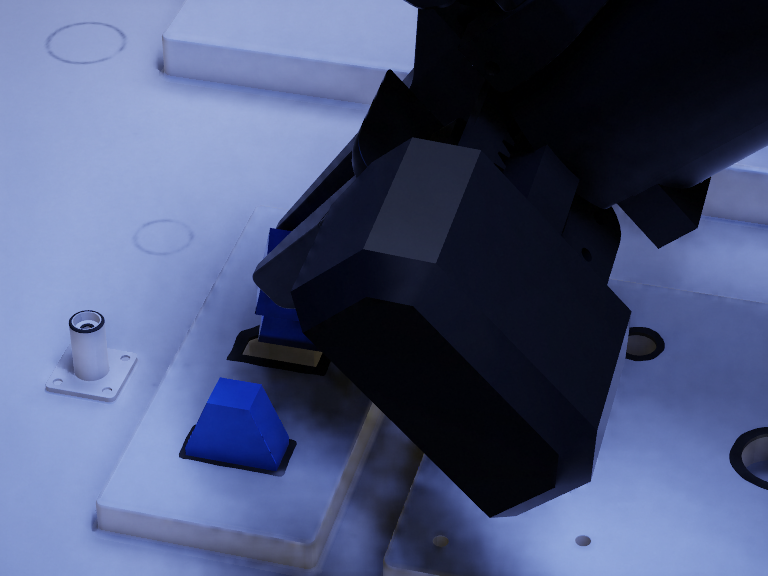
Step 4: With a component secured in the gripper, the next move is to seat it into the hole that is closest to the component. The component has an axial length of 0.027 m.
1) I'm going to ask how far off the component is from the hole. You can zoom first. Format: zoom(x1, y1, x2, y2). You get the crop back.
zoom(200, 270, 380, 450)
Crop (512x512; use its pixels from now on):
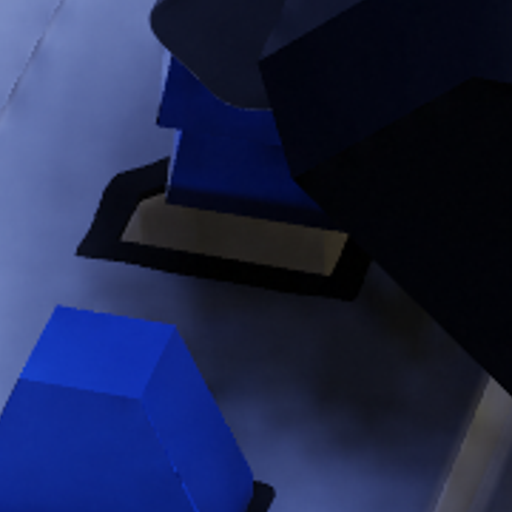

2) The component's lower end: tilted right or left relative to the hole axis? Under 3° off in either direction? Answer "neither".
Left

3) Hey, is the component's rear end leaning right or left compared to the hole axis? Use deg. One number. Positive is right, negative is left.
11

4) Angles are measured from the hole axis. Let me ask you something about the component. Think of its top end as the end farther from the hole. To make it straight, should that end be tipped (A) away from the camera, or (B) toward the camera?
A

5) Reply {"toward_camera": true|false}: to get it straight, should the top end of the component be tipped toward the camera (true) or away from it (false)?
{"toward_camera": false}

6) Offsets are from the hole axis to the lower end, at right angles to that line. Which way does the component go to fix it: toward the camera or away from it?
Away from the camera, 2 mm.

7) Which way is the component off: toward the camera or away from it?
Toward the camera, 2 mm.

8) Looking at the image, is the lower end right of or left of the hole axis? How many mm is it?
2 mm right
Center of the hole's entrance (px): [241, 223]
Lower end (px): [269, 186]
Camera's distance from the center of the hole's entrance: 53.3 cm
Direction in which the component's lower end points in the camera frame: [-0.19, 0.72, 0.67]
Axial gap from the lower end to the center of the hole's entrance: 5 mm
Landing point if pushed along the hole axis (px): [270, 235]
